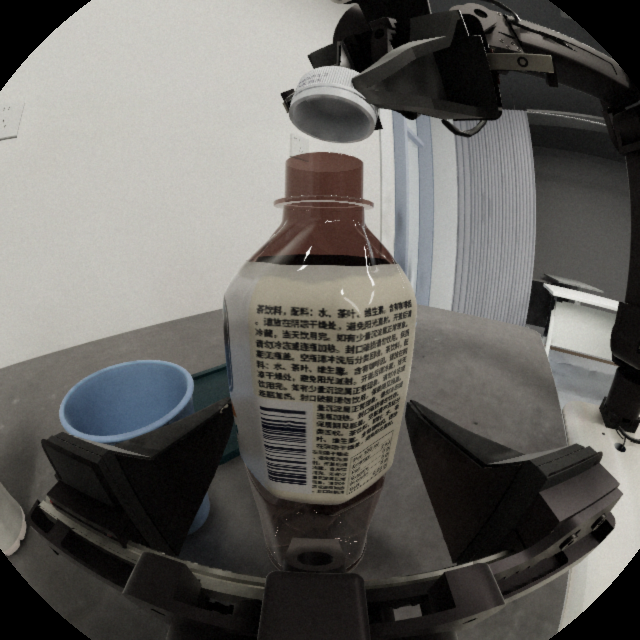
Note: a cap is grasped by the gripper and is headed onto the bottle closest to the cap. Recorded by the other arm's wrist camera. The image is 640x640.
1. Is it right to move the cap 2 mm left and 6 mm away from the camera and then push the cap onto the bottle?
Not yet. That move goes the wrong way. Tilt the cap's back end 10.3 degrees left and 10.8 degrees toward the camera, pivoting on its bottom. Move the cap 2 mm left and 6 mm toward the camera. Then slide it straight on.
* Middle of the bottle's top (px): x=324, y=163
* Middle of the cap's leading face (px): x=331, y=121
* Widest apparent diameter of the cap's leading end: 88 px
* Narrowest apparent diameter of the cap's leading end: 47 px
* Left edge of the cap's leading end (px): x=288, y=116
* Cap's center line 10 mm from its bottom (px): x=336, y=101
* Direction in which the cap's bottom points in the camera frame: [-0.20, 0.97, 0.11]
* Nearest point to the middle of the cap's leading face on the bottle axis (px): x=325, y=115
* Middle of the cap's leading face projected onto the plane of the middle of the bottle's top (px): x=330, y=167
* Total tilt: 14.9 degrees
